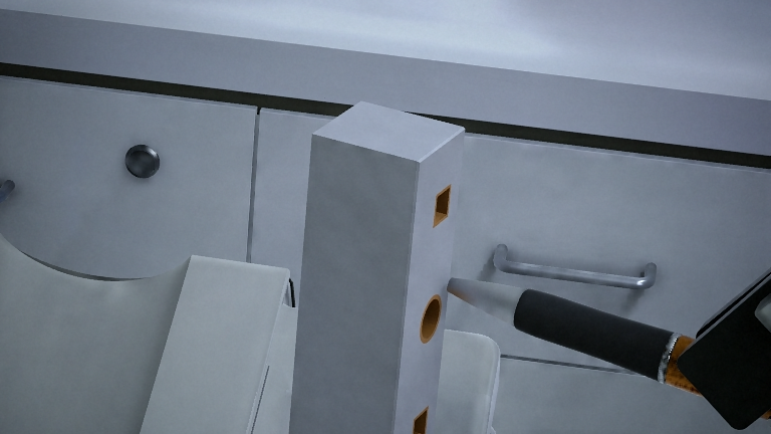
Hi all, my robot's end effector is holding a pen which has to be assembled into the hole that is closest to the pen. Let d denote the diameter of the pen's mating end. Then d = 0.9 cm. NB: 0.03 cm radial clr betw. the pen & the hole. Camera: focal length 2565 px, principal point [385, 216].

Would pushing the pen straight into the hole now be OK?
Not yet. Tilt the pen's tail end 2.7 degrees up in the image and 3.6 degrees toward the camera, pivoting on its leading end. Move the pen 9.0 mm down in the image and 2.3 mm toward the camera. Then push it straight in.
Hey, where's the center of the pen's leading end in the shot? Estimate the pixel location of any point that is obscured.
[449, 284]
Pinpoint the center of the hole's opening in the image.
[430, 318]
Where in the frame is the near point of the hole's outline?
[423, 317]
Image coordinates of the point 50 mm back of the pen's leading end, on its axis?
[649, 350]
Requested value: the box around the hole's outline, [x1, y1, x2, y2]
[421, 298, 439, 339]
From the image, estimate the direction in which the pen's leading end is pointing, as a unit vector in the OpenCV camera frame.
[-0.90, -0.30, 0.31]
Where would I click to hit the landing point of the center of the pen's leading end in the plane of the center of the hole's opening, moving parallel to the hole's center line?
[444, 282]
